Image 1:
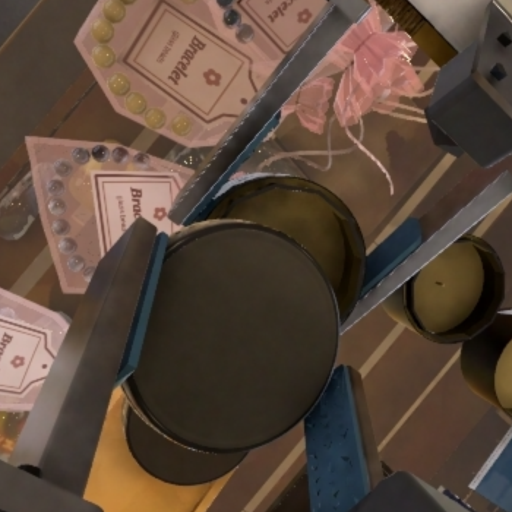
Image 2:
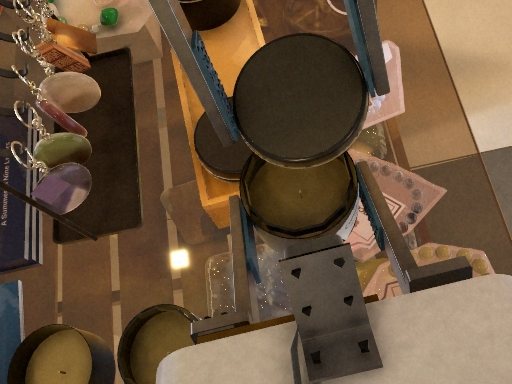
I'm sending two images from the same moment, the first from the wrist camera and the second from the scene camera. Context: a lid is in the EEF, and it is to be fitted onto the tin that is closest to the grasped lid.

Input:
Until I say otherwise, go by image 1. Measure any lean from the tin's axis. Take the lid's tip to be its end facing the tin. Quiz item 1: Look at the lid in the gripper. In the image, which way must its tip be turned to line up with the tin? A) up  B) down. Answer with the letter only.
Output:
A
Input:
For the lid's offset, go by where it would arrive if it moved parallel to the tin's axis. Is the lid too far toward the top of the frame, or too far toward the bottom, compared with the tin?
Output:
Too far toward the bottom
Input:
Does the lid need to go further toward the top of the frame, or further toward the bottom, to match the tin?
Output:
Further toward the top
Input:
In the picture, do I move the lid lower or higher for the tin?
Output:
Move it higher in the picture.
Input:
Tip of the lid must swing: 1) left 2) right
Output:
2
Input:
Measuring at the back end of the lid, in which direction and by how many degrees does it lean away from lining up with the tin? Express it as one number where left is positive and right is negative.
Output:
-12°
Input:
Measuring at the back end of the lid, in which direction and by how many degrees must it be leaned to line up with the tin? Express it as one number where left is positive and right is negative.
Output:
+12°
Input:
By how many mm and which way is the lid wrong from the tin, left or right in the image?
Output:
25.3 mm left
